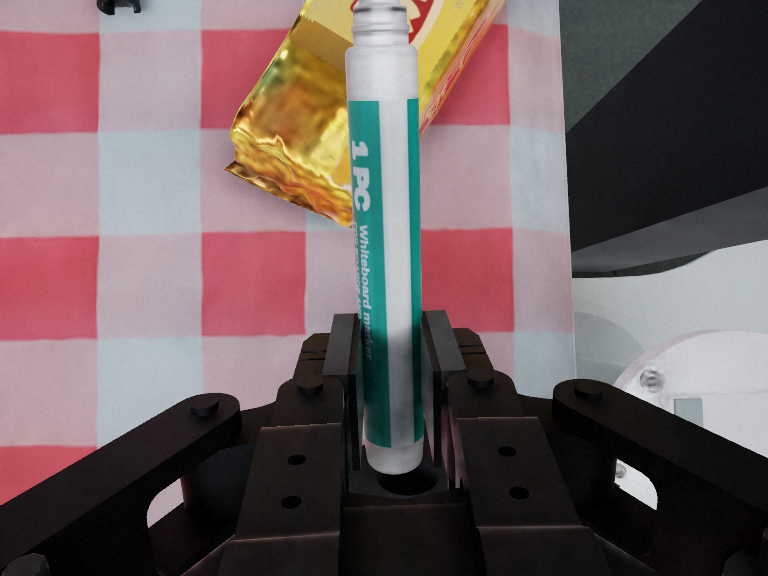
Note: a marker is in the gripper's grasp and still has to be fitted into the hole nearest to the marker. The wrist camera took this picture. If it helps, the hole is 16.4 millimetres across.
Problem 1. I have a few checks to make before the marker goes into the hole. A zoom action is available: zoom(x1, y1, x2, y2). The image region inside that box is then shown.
zoom(230, 266, 540, 576)
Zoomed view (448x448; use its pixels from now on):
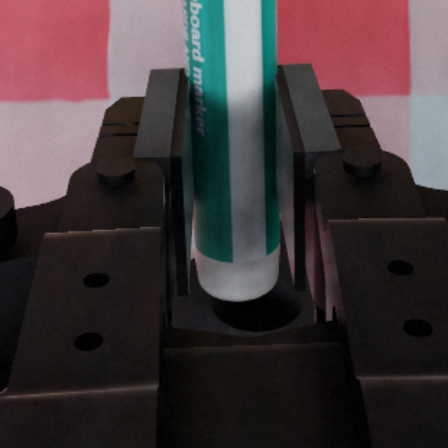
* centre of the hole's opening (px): (256, 301)
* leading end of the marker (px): (238, 280)
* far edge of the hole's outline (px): (255, 274)
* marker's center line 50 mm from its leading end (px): (229, 20)
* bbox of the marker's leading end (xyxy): [198, 258, 277, 304]
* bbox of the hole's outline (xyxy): [211, 274, 302, 331]
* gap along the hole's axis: 2.2 mm
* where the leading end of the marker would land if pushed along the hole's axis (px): (238, 290)
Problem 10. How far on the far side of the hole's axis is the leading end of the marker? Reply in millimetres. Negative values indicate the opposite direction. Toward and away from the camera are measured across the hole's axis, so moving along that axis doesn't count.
3.2
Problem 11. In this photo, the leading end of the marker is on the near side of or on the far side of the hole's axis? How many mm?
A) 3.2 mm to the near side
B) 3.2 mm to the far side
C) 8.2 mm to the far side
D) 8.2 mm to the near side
B
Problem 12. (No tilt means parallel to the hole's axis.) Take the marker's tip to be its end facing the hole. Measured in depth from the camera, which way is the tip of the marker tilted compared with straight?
Toward the camera
